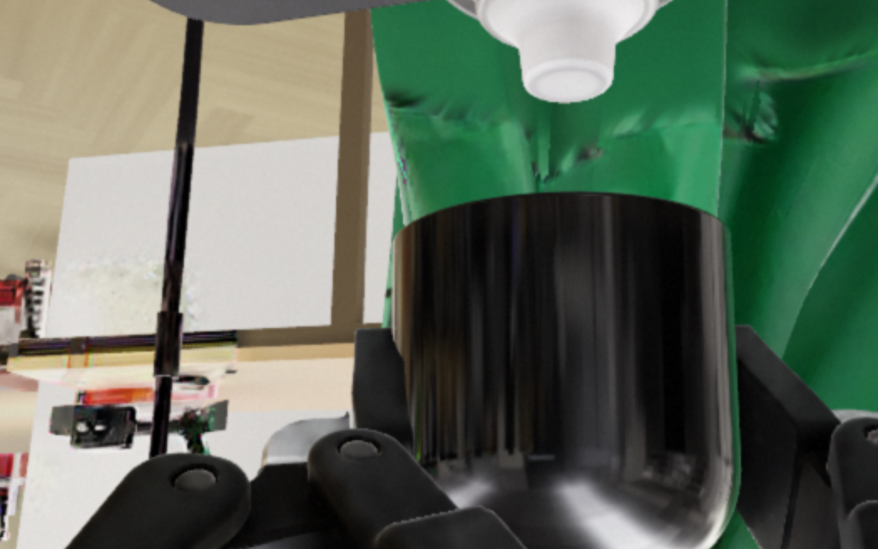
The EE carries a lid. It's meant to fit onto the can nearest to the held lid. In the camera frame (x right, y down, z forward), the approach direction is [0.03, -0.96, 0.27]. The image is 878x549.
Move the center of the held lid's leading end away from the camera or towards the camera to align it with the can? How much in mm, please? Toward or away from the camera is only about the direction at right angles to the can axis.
7 mm away

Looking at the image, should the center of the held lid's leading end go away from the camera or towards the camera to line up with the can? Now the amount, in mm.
7 mm away

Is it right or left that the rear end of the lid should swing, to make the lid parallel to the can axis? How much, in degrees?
0 degrees

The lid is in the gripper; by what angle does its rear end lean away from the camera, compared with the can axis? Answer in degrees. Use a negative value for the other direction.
+1
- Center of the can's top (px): (567, 85)
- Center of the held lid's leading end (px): (557, 246)
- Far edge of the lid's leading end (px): (559, 287)
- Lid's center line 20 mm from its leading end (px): (560, 368)
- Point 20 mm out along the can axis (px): (569, 192)
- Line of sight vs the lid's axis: 73 degrees
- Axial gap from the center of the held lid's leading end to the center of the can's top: 32 mm
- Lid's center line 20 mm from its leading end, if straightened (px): (559, 368)
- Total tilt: 1 degree
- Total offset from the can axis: 7 mm
